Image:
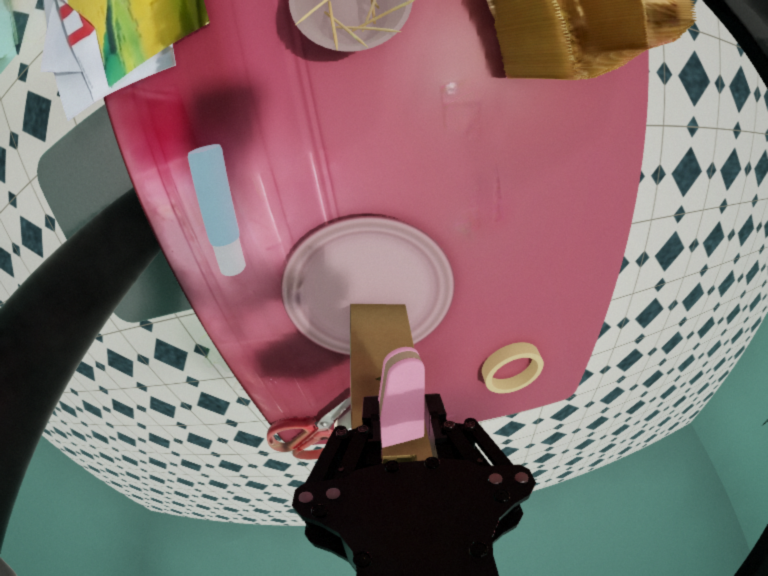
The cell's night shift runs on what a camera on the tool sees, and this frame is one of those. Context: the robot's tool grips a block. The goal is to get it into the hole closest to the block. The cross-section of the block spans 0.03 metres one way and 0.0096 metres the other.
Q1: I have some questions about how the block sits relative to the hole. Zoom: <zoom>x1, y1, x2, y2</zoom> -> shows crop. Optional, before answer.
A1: <zoom>280, 300, 500, 520</zoom>
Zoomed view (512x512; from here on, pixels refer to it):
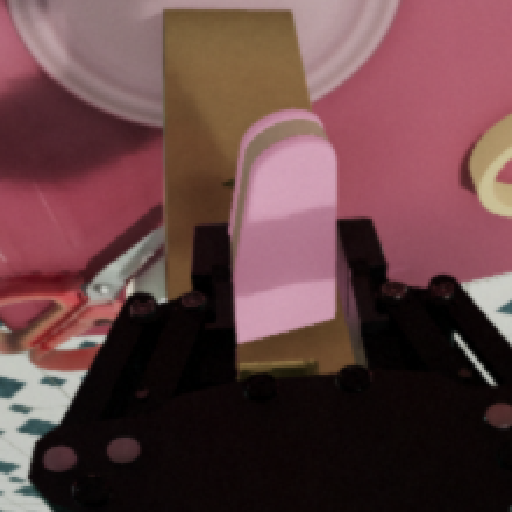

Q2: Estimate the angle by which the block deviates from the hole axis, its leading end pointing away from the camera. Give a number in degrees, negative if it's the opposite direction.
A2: 3

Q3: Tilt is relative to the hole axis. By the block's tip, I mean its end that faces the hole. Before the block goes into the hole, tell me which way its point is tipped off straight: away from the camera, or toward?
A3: Away

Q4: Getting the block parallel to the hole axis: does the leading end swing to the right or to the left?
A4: left

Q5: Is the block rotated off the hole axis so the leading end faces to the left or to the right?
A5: right

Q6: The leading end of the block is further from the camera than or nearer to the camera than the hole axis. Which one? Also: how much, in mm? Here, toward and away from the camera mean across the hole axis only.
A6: further, 15 mm

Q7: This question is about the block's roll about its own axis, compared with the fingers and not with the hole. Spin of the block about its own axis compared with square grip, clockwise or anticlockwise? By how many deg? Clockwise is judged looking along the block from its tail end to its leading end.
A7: anticlockwise, 13°

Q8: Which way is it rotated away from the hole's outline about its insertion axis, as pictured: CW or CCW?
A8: CCW

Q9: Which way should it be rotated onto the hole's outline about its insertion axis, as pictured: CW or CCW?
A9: CW
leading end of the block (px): [275, 318]
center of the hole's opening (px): [260, 382]
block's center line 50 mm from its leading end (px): [285, 217]
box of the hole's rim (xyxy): [197, 359, 323, 404]
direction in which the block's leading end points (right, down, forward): [-0.01, 0.78, 0.62]
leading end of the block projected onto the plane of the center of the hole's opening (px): [271, 336]
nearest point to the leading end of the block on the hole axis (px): [264, 366]
